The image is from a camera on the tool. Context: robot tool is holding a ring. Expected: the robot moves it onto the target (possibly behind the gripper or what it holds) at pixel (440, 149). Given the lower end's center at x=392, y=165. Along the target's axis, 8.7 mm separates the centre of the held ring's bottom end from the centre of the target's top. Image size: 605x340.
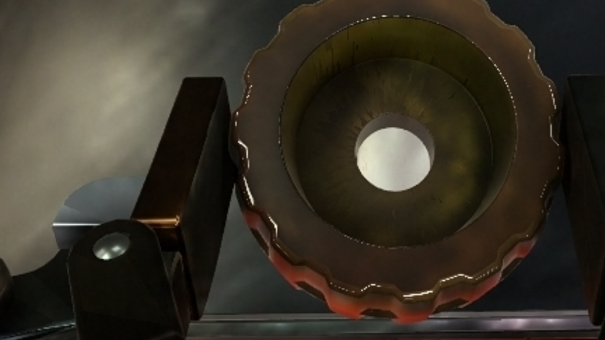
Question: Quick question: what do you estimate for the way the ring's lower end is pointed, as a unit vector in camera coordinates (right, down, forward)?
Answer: [-0.02, 0.38, 0.93]
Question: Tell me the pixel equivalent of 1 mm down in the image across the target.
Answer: 4.6
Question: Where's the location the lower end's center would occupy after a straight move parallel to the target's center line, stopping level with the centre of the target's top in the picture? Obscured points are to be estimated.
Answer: x=392, y=169
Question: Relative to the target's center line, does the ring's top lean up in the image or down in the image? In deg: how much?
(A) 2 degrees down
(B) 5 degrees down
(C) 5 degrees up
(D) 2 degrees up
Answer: C
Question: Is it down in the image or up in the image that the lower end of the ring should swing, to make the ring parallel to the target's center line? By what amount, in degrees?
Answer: Up, 5 degrees
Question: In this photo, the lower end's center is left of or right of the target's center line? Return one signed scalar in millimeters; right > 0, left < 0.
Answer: -10.5
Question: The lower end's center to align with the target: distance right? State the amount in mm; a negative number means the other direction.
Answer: 10.5
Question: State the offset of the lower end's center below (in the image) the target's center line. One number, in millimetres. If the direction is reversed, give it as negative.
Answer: 4.2
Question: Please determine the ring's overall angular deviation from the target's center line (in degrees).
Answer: 6 degrees
